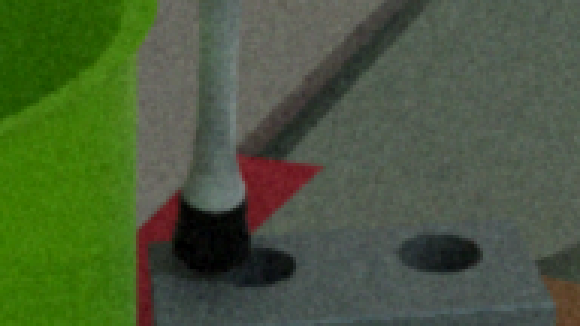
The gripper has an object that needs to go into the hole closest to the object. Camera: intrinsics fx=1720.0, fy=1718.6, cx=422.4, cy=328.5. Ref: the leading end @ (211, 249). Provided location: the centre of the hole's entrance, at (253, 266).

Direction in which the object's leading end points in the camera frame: [-0.11, 0.73, 0.68]
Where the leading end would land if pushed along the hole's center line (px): (212, 264)
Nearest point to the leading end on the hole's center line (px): (252, 251)
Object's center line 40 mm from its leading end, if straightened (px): (199, 35)
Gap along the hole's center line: 3 mm
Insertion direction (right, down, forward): [-0.01, 0.87, 0.49]
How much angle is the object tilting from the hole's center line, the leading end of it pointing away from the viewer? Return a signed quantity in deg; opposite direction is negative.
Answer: 14
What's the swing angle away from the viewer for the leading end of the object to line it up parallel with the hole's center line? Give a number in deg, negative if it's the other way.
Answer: -14
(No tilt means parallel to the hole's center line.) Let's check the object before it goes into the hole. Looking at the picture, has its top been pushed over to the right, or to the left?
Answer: Right
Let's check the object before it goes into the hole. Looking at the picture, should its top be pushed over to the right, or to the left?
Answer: Left
